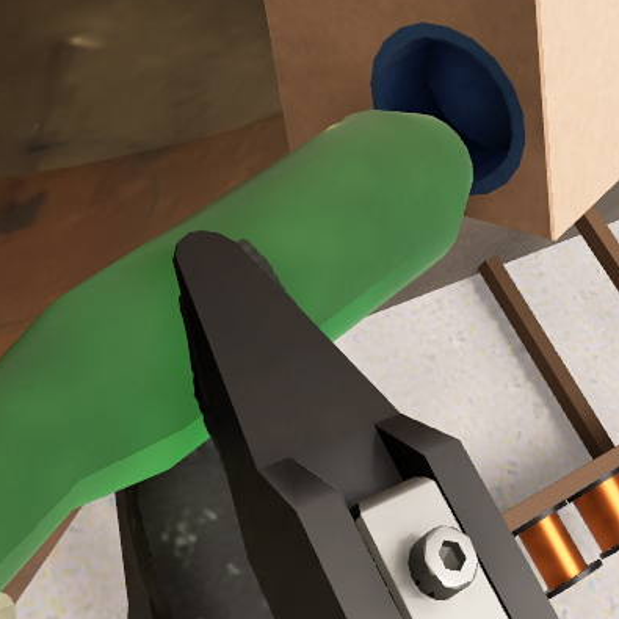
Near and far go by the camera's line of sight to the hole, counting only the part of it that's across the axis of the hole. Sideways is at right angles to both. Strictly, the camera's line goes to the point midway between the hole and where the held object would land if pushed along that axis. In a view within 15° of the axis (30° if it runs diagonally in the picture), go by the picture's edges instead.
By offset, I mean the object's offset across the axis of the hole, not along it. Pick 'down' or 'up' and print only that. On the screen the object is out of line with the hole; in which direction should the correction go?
up

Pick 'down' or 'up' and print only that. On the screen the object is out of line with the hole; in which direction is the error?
down

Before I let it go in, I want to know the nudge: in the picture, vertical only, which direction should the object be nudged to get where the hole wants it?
Up

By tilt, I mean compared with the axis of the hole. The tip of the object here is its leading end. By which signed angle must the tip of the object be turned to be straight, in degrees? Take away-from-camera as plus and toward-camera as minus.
-6°

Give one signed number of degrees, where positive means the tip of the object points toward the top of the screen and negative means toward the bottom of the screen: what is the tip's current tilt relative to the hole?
-2

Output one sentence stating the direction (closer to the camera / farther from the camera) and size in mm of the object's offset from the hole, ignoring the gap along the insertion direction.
The object is 4 mm closer to the camera.

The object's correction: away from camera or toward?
Away from the camera.

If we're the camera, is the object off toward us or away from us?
toward us
